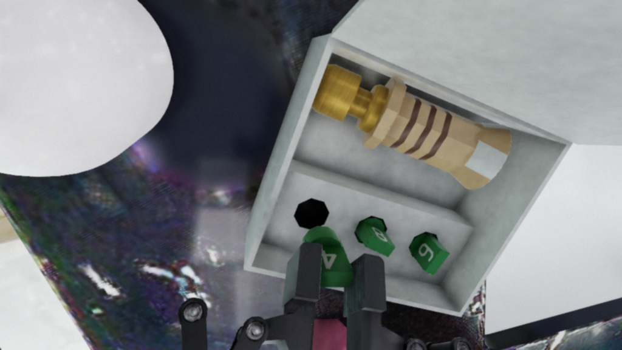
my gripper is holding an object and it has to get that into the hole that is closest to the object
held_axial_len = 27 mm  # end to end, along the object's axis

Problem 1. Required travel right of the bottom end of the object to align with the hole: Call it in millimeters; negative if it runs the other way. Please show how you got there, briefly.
Leading end at [319, 240], hole at [311, 214]
Gap along the axis ≈ 31.6 mm
Pushed straight in, it lands at [309, 207]
Its miss has a component of 0.2 px left
Scale that way ≈ 1.89 px/mm
Offset = 0.2 / 1.89 = 0.1 mm
Answer: 0.1
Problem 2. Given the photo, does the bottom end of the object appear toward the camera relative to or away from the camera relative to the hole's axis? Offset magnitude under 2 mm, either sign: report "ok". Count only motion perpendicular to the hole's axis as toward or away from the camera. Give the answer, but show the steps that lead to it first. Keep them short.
Leading end at [319, 240], hole at [311, 214]
Gap along the axis ≈ 31.6 mm
Pushed straight in, it lands at [309, 207]
Its miss has a component of 7.1 px toward the camera
Scale that way ≈ 1.67 px/mm
Offset = 7.1 / 1.67 = 4.3 mm
Answer: toward
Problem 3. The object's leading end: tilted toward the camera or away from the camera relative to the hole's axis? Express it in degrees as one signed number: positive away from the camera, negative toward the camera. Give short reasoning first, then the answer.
If it were straight, the object would be seen about 34° from end-on
It's seen about 32° from end-on
Its rear end leans 34 - 32 = 2° toward the camera, so its leading end points away from the camera
Answer: 2
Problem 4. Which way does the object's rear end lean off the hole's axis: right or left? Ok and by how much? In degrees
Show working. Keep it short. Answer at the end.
Leading end at [319, 240]
20 mm back along its center line: [327, 267]
If it were straight, that would be at [328, 268]
The difference has a component of 0.5 px left
At about 2.64 px/mm, that's 0.5 / 2.64 = 0.2 mm
Its rear end leans asin(0.2 / 20) = 1° that way, so its leading end points right
Answer: left, 1 deg
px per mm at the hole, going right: 1.9
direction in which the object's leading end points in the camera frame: [-0.13, -0.33, 0.93]
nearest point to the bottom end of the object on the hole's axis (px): [322, 247]
